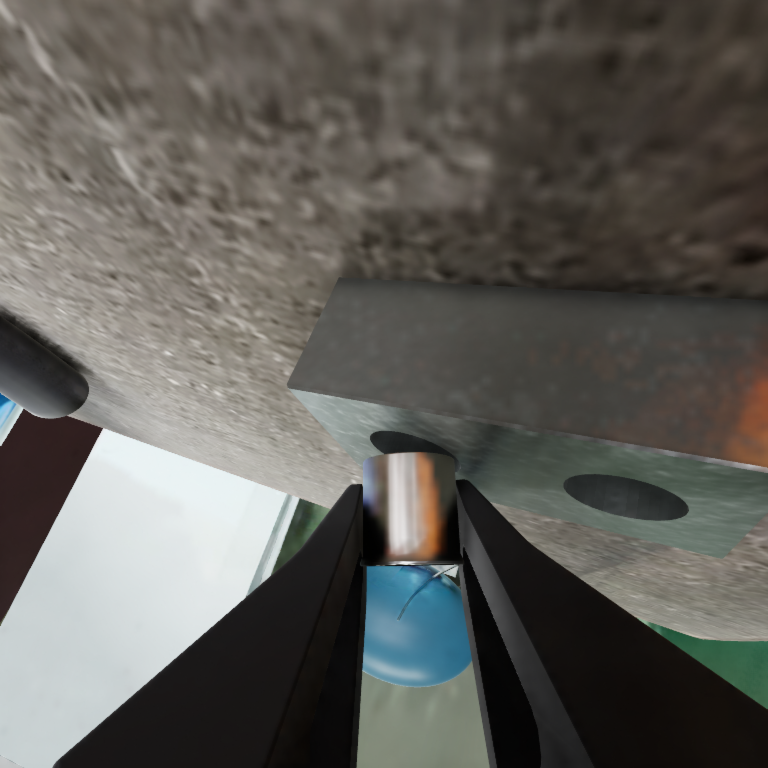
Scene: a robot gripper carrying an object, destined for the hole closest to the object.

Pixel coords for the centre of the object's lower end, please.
[408, 461]
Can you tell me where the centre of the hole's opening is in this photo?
[414, 453]
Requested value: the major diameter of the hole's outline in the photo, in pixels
96 px
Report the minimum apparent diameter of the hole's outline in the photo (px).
30 px
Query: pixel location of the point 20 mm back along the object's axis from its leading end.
[411, 563]
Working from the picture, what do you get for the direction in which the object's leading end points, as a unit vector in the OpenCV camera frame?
[-0.02, -0.94, 0.35]
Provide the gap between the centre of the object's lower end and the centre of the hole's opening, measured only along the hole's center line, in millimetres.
3.8 mm
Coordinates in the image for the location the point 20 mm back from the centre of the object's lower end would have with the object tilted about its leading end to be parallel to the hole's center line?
[375, 556]
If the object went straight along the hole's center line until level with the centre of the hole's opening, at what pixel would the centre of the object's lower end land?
[414, 445]
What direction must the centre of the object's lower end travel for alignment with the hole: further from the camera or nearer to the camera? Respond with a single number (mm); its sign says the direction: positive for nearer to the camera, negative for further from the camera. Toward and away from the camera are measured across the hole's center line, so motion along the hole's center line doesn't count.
-4.8
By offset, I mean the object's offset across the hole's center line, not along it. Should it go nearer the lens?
No
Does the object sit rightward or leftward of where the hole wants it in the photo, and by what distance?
Leftward, 0.6 mm
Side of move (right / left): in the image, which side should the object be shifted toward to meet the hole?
Right
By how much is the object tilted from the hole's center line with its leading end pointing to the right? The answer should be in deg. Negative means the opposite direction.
-21
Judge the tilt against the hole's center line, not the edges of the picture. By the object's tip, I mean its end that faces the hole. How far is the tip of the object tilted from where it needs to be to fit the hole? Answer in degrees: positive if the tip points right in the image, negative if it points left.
-21°
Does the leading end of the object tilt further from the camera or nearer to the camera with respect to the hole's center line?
Nearer
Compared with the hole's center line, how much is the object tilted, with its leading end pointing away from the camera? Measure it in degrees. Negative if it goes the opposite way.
-5
